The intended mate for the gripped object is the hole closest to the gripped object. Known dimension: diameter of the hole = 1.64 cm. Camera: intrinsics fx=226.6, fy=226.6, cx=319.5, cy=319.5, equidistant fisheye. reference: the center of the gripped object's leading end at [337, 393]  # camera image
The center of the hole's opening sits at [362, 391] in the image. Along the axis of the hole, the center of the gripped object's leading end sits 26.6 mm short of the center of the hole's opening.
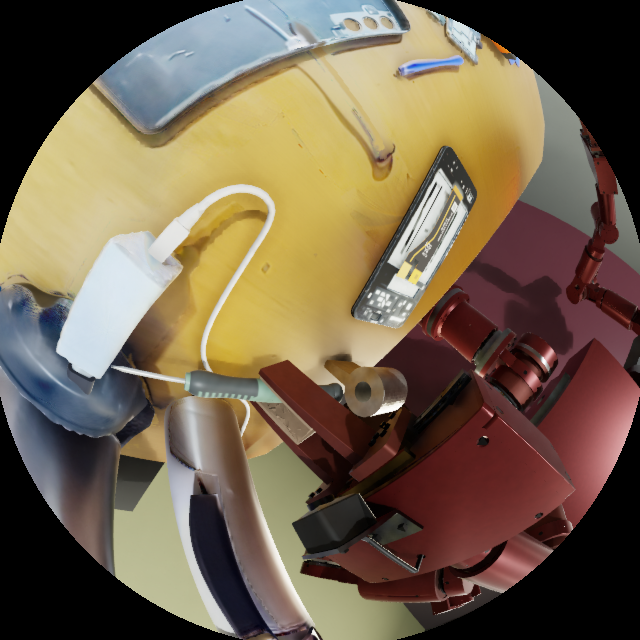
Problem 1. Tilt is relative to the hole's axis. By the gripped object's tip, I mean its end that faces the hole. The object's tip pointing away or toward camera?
toward
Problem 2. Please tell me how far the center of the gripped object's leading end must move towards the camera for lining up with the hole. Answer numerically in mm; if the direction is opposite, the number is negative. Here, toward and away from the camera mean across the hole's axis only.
+0.2
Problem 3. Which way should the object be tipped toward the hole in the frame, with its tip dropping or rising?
rising
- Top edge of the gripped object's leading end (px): [337, 383]
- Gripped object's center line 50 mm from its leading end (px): [271, 390]
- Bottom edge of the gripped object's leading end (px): [337, 403]
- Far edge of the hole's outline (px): [354, 392]
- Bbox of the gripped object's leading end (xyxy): [331, 383, 344, 403]
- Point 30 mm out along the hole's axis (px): [334, 393]
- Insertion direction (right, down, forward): [0.76, 0.18, 0.62]
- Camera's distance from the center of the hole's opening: 17.7 cm
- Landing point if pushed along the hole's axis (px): [362, 392]
